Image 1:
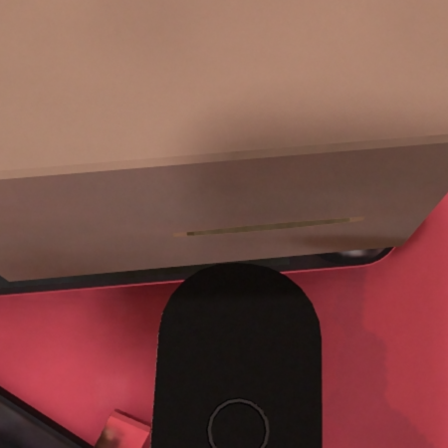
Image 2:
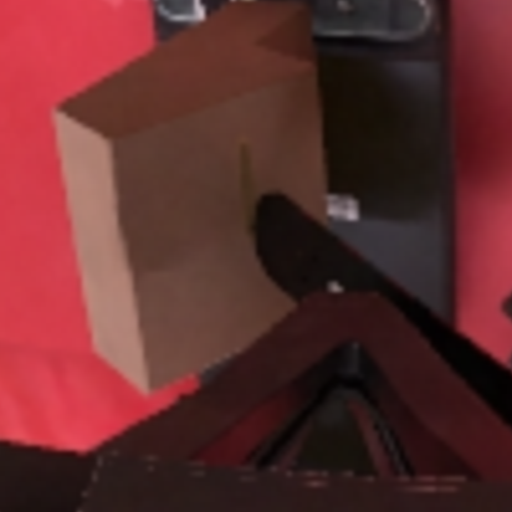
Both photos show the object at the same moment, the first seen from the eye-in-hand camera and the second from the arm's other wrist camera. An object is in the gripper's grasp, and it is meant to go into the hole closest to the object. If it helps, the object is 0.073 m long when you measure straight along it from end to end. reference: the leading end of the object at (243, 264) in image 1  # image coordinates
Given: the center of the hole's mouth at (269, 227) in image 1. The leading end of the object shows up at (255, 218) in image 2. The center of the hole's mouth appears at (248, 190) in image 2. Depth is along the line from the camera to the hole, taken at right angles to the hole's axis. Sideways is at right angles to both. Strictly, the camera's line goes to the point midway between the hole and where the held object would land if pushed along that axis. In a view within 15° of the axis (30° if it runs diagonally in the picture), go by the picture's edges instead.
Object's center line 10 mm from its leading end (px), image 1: (240, 355)
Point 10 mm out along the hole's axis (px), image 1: (278, 314)
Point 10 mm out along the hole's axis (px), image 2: (282, 207)
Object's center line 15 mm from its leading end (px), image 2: (302, 258)
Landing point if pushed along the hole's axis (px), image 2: (241, 210)
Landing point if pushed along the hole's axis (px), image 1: (239, 225)
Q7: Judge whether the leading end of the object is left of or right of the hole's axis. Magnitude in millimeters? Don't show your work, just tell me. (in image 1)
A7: 3 mm left
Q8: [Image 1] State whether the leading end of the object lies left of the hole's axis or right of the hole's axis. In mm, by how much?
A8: 3 mm left
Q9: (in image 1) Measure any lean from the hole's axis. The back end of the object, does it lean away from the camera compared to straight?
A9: No
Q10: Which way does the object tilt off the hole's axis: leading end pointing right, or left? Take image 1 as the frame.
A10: Right
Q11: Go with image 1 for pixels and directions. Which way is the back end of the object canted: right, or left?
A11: It's canted left.
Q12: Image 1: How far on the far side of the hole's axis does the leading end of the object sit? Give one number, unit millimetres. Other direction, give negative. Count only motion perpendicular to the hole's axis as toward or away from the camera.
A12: -2
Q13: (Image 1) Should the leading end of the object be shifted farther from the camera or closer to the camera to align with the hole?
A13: Farther
